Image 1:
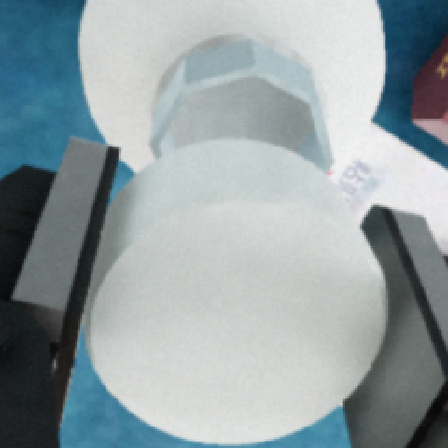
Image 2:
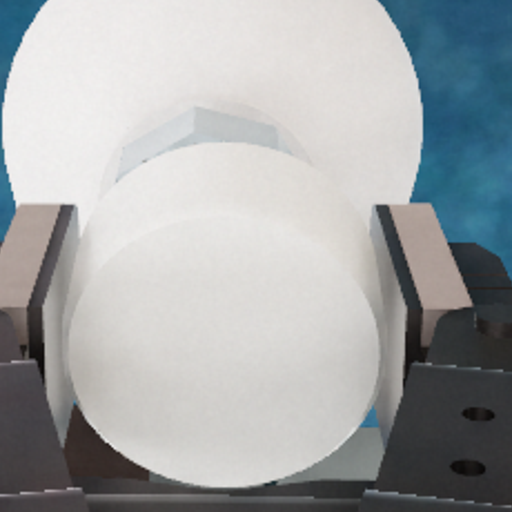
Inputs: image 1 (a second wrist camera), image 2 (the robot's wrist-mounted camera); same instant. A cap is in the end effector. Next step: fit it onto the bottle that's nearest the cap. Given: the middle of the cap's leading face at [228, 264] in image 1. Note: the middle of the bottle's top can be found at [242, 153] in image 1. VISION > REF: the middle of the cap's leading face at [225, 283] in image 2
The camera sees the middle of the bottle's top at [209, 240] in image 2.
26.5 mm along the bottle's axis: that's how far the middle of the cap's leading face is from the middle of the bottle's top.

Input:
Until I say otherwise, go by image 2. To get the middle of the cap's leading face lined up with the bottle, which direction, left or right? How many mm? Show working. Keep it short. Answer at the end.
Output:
Leading end at [225, 283], bottle at [209, 240]
Gap along the axis ≈ 26.5 mm
Pushed straight on, it lands at [225, 212]
Its miss has a component of 15.2 px right
Scale that way ≈ 7.44 px/mm
Offset = 15.2 / 7.44 = 2.0 mm
So: left, 2.0 mm
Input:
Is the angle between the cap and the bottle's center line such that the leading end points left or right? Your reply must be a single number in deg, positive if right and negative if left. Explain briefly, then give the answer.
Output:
Leading end at [225, 283]
10 mm back along its center line: [223, 323]
If it were straight, that would be at [225, 314]
The difference has a component of 1.6 px left
At about 8.85 px/mm, that's 1.6 / 8.85 = 0.2 mm
Its tail end leans asin(0.2 / 10) = 1° that way, so its leading end points right
So: 1
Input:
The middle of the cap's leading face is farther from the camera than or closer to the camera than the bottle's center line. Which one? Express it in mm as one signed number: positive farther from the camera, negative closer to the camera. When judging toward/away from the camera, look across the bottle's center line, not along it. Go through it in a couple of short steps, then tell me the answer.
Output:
Image 2: leading end at [225, 283], bottle at [209, 240]
Image 1: leading end at [228, 264], bottle at [242, 153]
Let g be the gap along the axis, d the offset away from image 2's camera, and s the offset to the right in image 2
s ≈ 2.0 mm
In image 2 it looks 5.0 mm out along the axis: 0.33 g + 0.94 d - 0.01 s = 5.0
In image 1 it looks 14.7 mm out along the axis: 0.45 g - 0.83 d - 0.31 s = 14.7
Solving: g = 26.6 mm, d = -4.0 mm
So: -4.0
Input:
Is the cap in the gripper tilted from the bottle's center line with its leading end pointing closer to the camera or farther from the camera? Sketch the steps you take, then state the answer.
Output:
If it were straight, the cap would be seen about 21° from end-on
It's seen about 27° from end-on
Its tail end leans 27 - 21 = 6° farther from the camera, so its leading end points closer to the camera
So: closer
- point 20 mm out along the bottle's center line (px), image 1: [248, 218]
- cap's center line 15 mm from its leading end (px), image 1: [237, 326]
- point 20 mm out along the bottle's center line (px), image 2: [208, 294]
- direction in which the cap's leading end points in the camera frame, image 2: [0.06, -0.46, 0.89]
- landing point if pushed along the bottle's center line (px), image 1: [224, 171]
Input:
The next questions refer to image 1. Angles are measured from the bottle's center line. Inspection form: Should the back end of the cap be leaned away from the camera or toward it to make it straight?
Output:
The back end should be leaned 6° away from the camera.
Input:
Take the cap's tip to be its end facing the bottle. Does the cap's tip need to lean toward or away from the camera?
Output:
It needs to lean toward the camera.
